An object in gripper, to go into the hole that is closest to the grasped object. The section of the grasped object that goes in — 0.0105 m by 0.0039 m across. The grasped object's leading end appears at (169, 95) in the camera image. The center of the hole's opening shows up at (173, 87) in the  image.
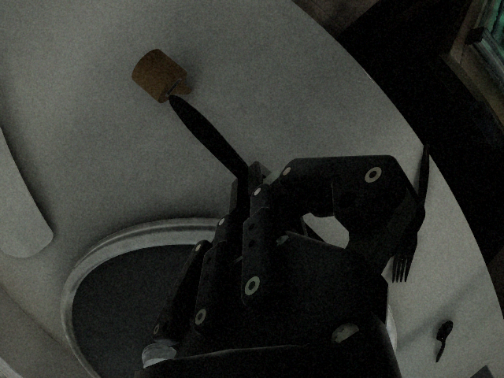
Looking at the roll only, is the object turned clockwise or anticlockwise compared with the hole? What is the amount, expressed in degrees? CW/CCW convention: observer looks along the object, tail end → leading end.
Hard to tell from this view: somewhere between 6.0° clockwise and 23.0° anticlockwise. I'd look again from closer, or from another side.
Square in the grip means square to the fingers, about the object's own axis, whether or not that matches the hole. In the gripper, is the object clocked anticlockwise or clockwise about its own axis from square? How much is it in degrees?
Unclear from this view: probably between 33.0° clockwise and 4.0° clockwise. A closer look or another angle would help.
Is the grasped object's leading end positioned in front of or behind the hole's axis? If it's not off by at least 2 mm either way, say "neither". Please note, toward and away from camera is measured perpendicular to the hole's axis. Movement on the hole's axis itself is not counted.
In front
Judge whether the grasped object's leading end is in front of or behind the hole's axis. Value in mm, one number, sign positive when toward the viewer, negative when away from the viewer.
4
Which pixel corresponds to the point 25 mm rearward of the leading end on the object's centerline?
(196, 122)
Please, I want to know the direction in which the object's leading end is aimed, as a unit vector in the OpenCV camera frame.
[-0.69, -0.70, -0.19]
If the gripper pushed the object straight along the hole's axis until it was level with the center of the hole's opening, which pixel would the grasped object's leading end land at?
(165, 92)
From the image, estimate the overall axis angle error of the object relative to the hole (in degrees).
4.0
